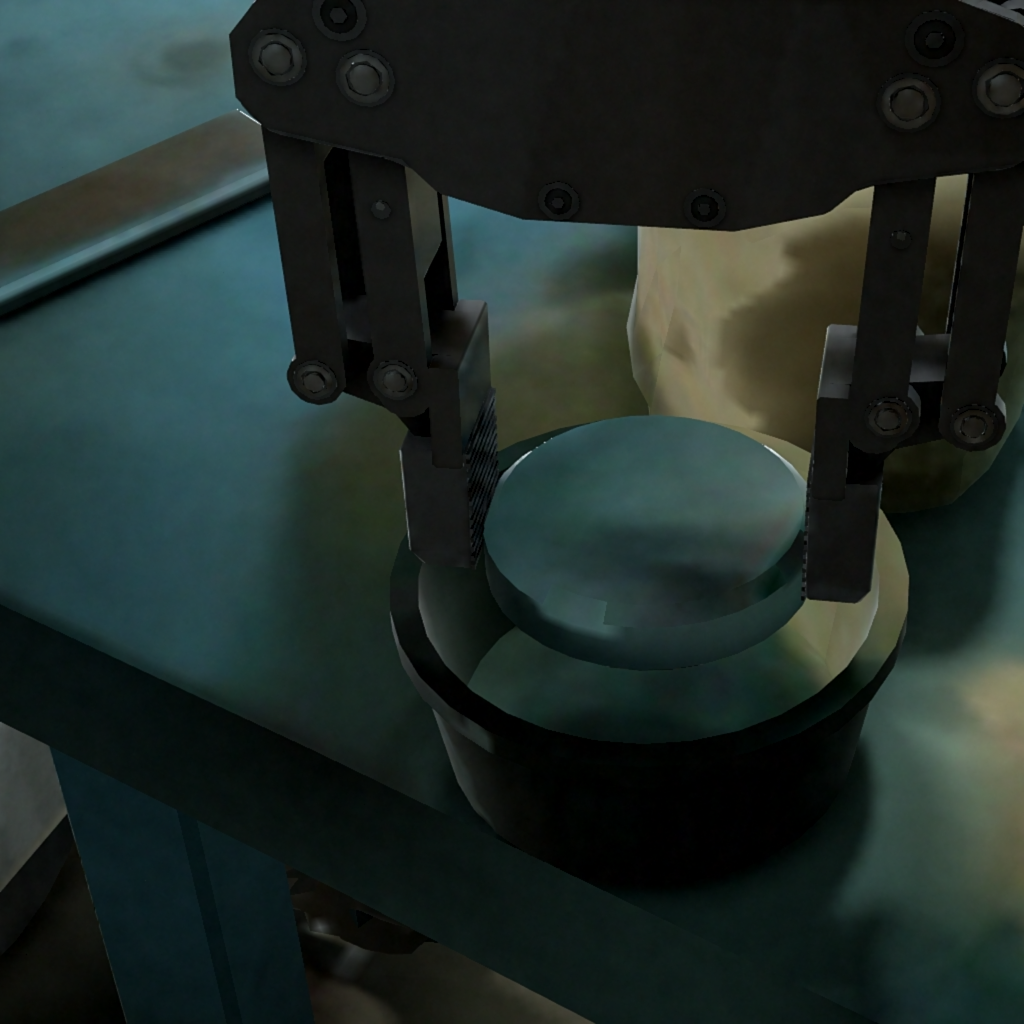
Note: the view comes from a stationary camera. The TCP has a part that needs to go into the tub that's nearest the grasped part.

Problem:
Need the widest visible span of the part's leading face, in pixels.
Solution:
320 px
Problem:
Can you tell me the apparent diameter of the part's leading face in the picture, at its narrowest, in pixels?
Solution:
205 px
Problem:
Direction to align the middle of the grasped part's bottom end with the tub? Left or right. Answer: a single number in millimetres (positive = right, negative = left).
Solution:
-0.6
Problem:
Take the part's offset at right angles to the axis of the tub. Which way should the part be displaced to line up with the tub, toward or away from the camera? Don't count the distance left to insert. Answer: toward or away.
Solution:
away
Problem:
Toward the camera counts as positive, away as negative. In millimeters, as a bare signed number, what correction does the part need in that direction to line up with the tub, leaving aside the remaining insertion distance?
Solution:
-7.8
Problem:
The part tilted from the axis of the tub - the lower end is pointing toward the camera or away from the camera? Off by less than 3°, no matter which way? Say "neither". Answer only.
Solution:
neither
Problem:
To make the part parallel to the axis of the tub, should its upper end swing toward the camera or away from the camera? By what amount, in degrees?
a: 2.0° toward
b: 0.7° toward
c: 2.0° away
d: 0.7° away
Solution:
a
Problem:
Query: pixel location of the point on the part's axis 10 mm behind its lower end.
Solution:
[649, 511]
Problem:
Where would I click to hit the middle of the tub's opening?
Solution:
[646, 576]
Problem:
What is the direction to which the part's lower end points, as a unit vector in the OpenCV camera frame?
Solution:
[0.05, 0.78, 0.62]
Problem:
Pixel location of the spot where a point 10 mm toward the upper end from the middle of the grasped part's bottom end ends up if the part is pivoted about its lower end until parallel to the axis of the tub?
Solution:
[649, 512]
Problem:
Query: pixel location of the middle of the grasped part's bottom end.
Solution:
[650, 569]
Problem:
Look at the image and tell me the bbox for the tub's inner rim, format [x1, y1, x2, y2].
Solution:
[418, 433, 878, 742]
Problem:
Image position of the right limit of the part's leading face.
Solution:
[811, 566]
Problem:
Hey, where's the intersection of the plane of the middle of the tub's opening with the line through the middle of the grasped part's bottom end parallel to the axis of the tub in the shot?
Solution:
[651, 614]
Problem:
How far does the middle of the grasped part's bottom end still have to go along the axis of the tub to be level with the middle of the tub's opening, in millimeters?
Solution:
8.2 mm
